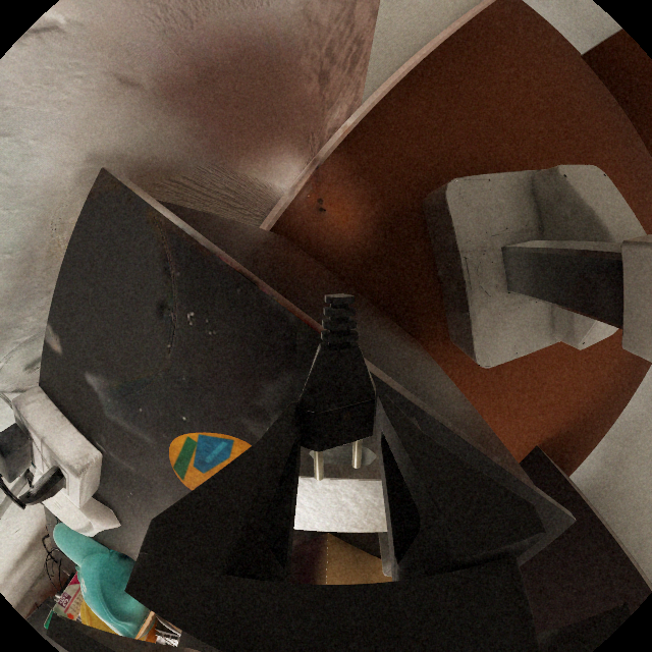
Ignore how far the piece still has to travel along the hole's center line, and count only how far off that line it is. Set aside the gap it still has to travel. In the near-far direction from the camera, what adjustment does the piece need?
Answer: Move it farther from the camera.
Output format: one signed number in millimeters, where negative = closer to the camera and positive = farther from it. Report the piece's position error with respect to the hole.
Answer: -18.2
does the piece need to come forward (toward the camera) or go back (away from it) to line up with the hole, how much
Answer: back, 18.2 mm
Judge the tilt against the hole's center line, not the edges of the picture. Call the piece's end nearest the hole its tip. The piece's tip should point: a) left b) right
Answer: a
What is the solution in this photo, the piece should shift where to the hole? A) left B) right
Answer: B
